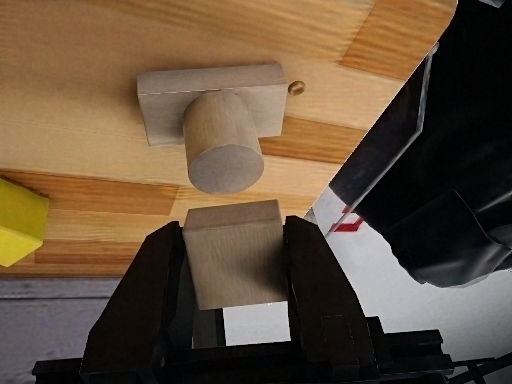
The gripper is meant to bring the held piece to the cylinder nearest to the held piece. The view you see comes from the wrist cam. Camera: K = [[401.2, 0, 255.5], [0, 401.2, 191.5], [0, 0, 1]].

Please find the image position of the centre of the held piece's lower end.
[238, 243]
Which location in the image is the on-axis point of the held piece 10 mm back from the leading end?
[238, 259]
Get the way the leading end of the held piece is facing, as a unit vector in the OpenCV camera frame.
[-0.02, -0.40, 0.91]
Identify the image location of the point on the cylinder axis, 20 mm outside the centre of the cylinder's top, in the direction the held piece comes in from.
[235, 214]
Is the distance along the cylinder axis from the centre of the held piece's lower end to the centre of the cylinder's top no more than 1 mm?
no
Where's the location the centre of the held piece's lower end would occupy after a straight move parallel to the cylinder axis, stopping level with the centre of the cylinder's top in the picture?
[226, 176]
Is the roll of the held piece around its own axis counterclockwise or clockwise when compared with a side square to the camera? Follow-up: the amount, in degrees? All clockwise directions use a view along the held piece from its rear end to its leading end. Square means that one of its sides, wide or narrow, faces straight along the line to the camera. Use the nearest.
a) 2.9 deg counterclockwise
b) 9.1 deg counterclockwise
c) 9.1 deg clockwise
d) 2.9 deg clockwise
b
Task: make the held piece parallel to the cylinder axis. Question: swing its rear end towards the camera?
no
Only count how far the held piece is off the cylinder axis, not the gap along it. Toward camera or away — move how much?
2.4 mm toward the camera.
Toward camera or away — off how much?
2.4 mm away from the camera.
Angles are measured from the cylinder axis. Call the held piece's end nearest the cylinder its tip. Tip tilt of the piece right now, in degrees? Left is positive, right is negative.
-6.4°
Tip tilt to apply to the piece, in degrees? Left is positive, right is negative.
+6.4°
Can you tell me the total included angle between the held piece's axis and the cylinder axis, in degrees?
29.9 deg
